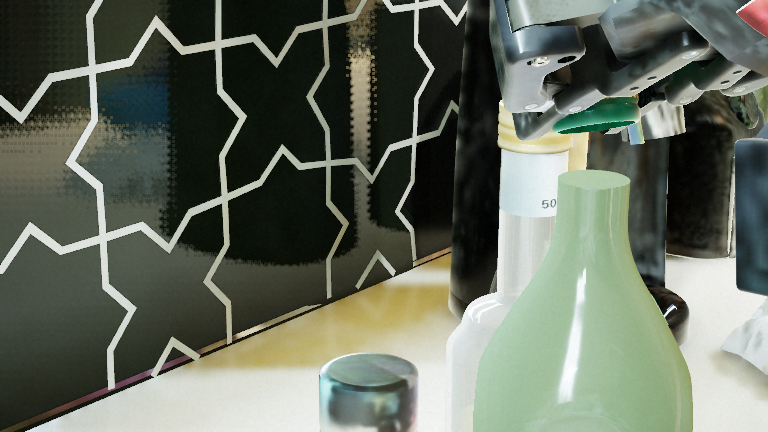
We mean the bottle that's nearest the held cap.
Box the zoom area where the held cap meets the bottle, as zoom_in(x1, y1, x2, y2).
zoom_in(520, 80, 660, 220)
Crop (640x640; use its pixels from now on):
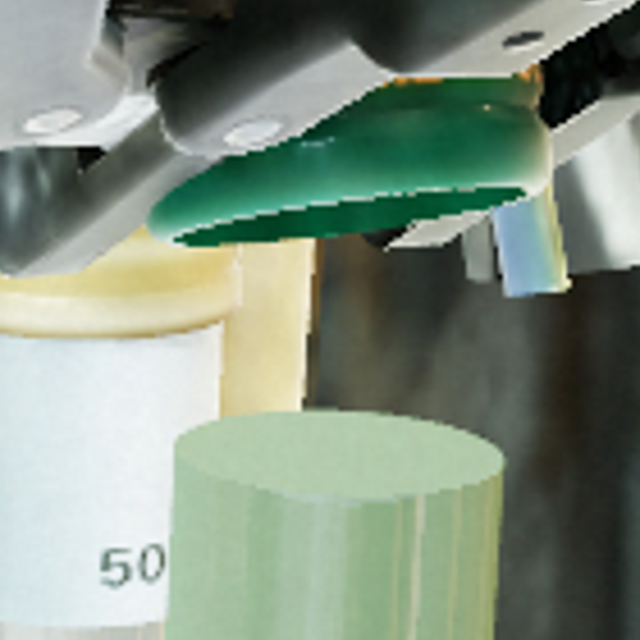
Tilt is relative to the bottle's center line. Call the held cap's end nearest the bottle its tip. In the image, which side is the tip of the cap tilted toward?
Right
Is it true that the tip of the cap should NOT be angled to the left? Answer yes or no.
no
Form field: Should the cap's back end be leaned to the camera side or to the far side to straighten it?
The back end should be leaned 18° to the camera side.
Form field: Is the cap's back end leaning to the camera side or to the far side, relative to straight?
The back end leans 18° to the far side.
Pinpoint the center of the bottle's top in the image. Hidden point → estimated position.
[337, 452]
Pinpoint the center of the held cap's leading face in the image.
[349, 216]
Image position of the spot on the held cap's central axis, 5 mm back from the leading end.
[341, 152]
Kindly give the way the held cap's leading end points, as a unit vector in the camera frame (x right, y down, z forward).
[0.12, 0.99, -0.05]
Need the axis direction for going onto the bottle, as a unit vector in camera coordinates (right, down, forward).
[-0.01, 0.96, 0.29]
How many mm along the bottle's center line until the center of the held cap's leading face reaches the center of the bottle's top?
19 mm
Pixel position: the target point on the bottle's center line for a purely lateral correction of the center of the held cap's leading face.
[350, 216]
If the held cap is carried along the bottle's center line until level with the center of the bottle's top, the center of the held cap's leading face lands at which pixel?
[337, 452]
